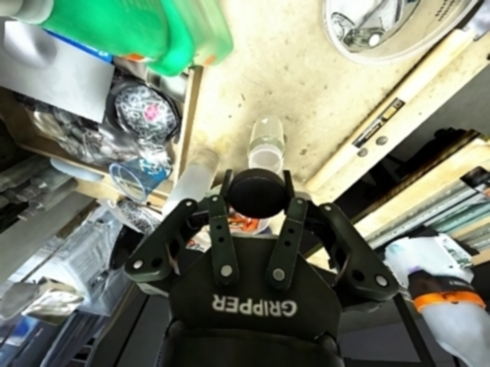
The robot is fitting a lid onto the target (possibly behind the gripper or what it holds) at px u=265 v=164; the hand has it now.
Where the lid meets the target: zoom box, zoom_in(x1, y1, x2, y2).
zoom_in(200, 110, 320, 230)
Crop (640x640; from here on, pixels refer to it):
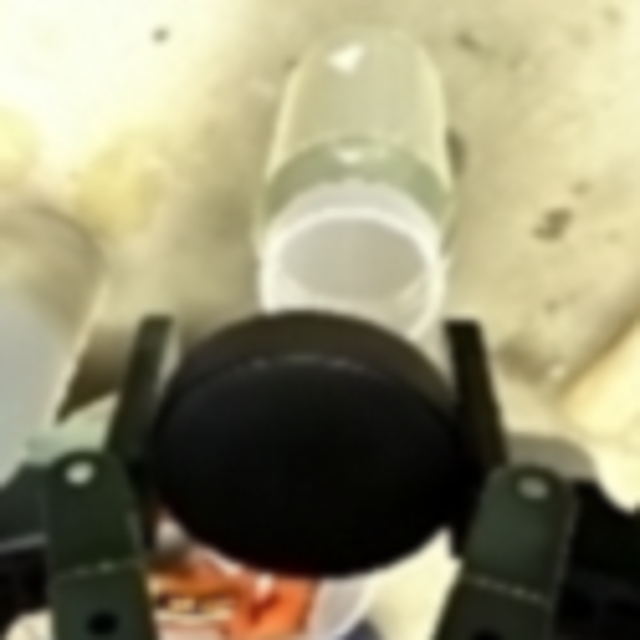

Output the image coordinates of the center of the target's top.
[350, 287]

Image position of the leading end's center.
[308, 432]

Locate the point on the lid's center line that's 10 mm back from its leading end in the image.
[304, 474]

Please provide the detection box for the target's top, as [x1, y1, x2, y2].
[258, 206, 443, 359]

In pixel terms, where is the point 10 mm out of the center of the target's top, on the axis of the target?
[348, 313]

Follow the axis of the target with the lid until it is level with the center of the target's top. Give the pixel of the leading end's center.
[327, 244]

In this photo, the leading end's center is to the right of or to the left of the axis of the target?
Left

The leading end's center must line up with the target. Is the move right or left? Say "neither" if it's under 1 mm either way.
Right

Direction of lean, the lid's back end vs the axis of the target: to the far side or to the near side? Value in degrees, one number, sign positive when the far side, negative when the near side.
-1

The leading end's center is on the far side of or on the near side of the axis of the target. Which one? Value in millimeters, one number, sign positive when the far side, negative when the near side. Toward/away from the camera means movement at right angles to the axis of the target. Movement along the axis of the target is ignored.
-10.5
